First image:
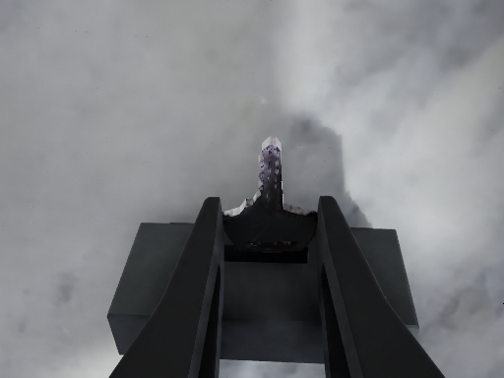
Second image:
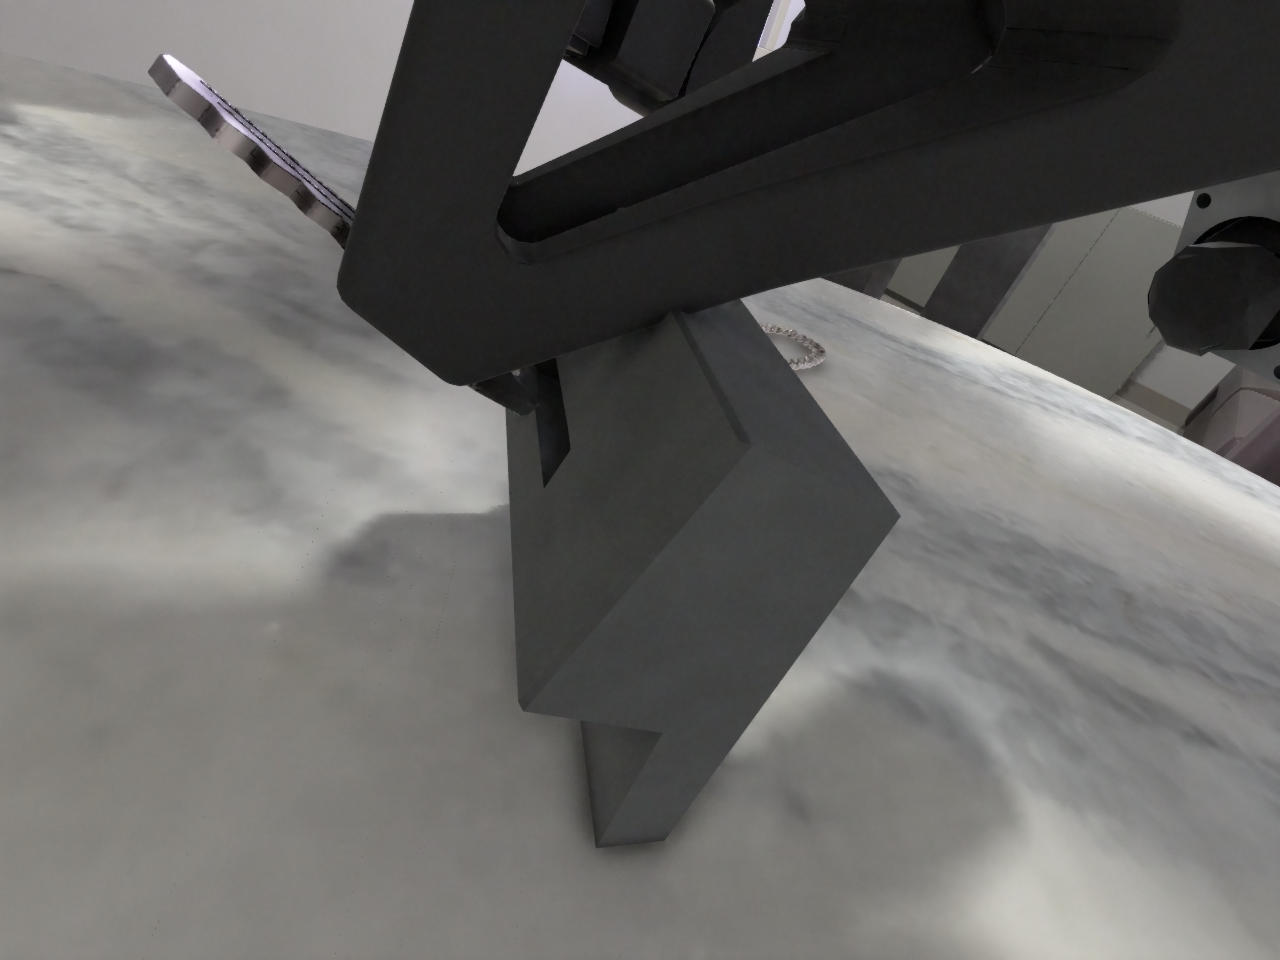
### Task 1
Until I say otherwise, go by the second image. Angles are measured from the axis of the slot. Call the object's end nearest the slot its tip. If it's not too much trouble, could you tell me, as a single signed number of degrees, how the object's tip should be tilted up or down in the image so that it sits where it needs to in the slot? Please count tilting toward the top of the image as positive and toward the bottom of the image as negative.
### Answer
+16°

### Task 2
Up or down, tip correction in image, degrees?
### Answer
Up 16°

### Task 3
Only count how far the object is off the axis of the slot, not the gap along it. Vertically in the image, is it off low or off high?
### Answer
High

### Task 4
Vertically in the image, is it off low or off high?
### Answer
High

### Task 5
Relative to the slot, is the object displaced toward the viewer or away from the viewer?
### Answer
Away from the viewer

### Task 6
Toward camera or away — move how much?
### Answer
2.8 mm toward the camera.

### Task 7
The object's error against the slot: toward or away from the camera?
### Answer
Away

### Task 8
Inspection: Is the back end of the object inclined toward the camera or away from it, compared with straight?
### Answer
The back end is inclined 7° toward the camera.

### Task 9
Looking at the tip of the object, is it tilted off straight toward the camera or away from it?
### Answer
Away

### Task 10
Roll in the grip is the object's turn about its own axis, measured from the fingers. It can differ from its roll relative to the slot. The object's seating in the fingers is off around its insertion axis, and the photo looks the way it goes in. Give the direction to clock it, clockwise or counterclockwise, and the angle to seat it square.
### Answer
counterclockwise, 2°

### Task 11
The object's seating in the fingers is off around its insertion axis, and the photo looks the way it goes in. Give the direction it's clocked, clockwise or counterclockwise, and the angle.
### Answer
clockwise, 2°

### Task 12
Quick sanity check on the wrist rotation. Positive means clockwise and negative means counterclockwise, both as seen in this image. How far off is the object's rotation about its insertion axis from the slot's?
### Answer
-2°

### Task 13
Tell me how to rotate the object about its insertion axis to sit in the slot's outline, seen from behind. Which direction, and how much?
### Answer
Clockwise, 2 degrees
